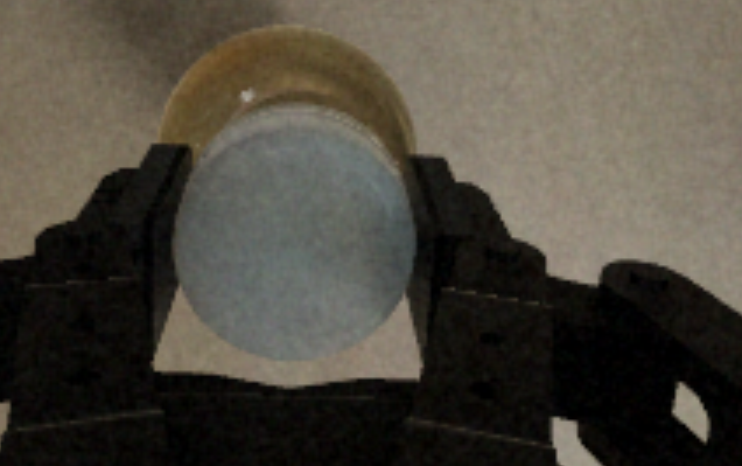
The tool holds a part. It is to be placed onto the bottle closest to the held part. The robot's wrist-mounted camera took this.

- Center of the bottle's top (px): (301, 184)
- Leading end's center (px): (296, 212)
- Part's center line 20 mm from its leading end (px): (294, 250)
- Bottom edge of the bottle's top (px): (301, 277)
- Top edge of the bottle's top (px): (301, 90)
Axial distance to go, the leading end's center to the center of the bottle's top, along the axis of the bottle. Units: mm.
Can't tell exactly when looking along the axis: roughly 0 to 16 mm. A side view would settle it.
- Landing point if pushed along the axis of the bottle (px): (294, 207)
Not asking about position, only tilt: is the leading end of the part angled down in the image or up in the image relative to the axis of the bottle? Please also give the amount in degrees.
Up, 7°
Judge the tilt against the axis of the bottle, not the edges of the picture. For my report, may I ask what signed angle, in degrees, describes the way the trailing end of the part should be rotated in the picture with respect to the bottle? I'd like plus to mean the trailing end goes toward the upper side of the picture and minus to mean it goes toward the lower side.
+7°
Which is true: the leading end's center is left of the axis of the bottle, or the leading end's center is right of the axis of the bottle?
Left
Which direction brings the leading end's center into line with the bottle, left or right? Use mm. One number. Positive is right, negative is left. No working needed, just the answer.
1.4
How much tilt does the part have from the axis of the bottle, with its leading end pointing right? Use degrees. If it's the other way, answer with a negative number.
4
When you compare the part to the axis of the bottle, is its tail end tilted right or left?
Left
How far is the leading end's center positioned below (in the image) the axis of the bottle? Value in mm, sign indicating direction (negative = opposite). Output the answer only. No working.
4.4
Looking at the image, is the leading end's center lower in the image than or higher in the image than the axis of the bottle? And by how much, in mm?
Lower, 4.4 mm
